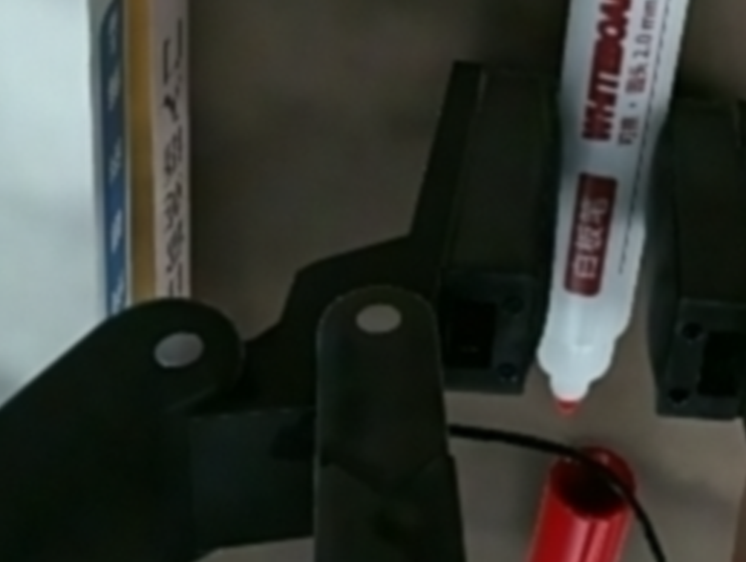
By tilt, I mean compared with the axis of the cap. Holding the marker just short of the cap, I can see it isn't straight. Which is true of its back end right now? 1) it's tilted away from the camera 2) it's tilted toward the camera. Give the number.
2

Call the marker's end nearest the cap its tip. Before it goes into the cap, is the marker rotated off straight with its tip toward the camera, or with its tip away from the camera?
It's rotated with its tip away from the camera.

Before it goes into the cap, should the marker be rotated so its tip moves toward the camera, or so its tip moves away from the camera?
It should be rotated so its tip moves toward the camera.

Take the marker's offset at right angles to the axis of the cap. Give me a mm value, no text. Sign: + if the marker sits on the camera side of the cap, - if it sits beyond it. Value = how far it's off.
-1

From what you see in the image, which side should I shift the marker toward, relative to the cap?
The right

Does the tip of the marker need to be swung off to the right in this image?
No.

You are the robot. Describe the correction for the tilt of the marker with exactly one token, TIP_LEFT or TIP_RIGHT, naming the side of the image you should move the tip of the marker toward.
TIP_LEFT
